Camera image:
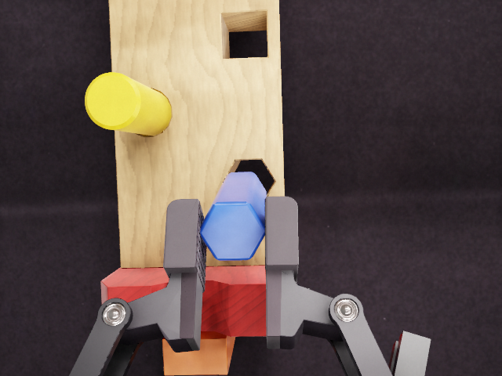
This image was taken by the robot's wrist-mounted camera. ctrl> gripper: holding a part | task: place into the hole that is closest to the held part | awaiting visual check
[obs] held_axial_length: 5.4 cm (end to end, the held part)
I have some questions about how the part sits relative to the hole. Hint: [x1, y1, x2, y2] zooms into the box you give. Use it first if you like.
[180, 140, 300, 260]
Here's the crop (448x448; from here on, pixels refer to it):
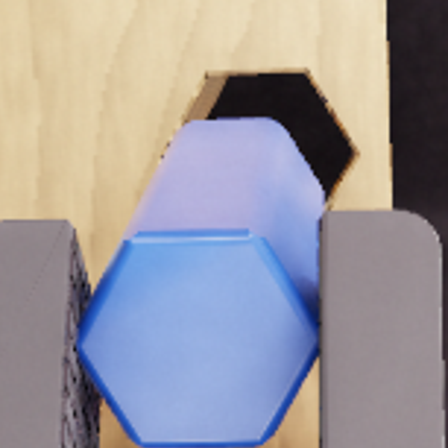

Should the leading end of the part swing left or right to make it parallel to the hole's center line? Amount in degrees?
1 degree right

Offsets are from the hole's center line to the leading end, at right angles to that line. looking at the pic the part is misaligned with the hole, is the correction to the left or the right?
to the right

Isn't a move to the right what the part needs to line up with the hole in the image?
Yes

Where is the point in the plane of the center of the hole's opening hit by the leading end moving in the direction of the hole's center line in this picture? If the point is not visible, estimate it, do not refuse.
[235, 197]

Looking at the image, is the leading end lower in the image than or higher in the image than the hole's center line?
lower

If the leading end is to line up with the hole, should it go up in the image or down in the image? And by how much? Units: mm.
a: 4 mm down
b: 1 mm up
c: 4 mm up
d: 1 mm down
c

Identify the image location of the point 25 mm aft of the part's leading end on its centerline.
[219, 254]

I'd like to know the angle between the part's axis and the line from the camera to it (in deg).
10

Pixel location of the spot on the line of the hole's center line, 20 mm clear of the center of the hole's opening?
[247, 168]

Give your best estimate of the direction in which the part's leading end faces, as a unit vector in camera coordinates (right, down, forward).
[0.03, -0.16, 0.99]

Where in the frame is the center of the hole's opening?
[261, 157]

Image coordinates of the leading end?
[233, 199]

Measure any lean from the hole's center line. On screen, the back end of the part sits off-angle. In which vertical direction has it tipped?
Down

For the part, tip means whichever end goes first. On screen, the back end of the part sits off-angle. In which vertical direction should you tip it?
Up
